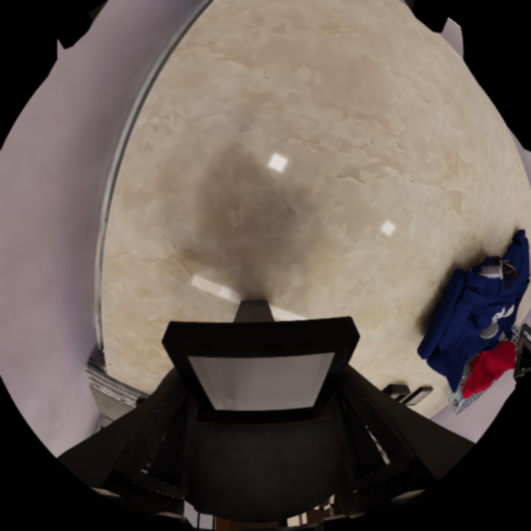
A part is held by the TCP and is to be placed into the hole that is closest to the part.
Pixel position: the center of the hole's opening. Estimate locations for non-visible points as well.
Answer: (253, 412)
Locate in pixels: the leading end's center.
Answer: (264, 407)
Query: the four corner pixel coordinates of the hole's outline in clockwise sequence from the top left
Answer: (194, 398), (313, 396), (318, 418), (190, 420)
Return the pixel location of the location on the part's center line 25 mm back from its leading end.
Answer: (263, 389)
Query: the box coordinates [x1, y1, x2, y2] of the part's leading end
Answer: [204, 394, 324, 413]
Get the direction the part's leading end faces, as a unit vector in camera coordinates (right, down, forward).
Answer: [0.01, 0.86, 0.51]
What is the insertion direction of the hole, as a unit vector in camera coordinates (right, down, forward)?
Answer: [0.02, 0.90, 0.43]
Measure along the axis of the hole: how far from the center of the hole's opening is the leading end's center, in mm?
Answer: 3 mm
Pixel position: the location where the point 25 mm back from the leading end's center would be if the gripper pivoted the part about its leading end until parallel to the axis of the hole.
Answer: (262, 386)
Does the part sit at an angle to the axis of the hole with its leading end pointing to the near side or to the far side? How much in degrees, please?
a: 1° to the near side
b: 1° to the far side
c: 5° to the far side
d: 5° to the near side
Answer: c
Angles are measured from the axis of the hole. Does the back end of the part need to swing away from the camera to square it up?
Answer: Yes
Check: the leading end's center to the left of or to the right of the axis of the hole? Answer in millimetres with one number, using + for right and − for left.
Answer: 7
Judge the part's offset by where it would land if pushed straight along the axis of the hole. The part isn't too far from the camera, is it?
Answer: Yes, it is.
